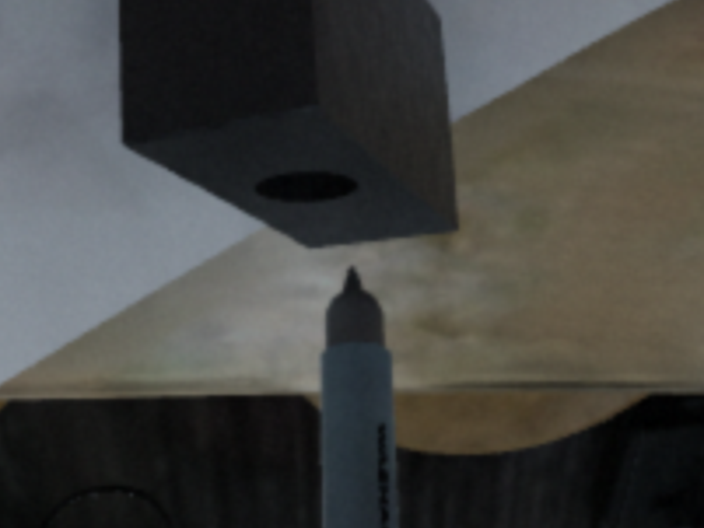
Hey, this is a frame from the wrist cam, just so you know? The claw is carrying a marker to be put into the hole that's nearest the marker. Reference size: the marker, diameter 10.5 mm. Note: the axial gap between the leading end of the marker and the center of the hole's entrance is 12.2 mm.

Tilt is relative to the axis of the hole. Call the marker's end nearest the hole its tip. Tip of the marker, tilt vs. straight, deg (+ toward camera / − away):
-15°
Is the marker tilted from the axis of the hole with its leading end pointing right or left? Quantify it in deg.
0°
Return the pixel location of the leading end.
[352, 267]
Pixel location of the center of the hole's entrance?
[306, 187]
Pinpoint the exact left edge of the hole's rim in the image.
[254, 189]
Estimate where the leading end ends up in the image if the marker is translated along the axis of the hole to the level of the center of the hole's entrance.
[348, 190]
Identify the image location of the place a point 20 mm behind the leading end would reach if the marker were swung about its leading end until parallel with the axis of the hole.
[357, 399]
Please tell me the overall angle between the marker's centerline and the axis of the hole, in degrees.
15
